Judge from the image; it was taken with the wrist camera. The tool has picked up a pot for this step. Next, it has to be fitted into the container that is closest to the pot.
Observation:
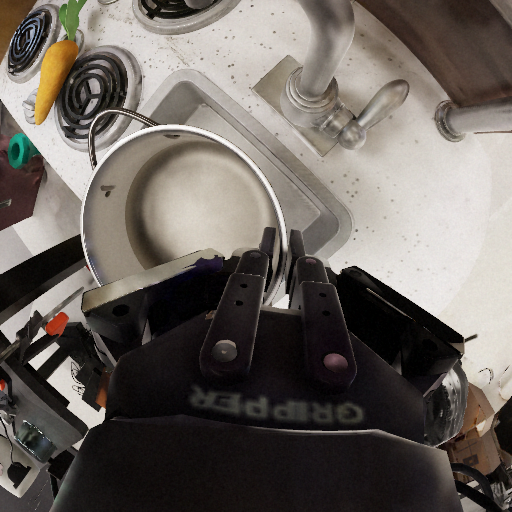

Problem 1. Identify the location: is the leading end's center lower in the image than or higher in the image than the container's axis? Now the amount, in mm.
1 mm lower
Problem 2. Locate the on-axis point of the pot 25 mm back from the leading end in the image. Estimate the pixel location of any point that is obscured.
x=189, y=228
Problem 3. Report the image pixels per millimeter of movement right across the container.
0.9
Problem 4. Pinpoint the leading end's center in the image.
x=201, y=220
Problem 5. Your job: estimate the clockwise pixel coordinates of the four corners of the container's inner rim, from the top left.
x=183, y=75, x=345, y=227, x=239, y=318, x=101, y=189
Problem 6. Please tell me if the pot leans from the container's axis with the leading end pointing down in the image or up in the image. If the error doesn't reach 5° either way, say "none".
none
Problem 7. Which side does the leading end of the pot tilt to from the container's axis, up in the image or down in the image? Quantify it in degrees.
1° down
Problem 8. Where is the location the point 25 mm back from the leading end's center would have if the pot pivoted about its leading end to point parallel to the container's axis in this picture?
x=190, y=228
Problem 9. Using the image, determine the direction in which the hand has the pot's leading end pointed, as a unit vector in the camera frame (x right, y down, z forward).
[0.12, -0.34, 0.93]
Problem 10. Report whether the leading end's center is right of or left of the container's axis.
Right
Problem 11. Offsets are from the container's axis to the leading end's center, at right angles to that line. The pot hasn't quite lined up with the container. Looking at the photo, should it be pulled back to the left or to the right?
It should be pulled back to the left.
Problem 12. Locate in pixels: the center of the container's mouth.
x=210, y=203
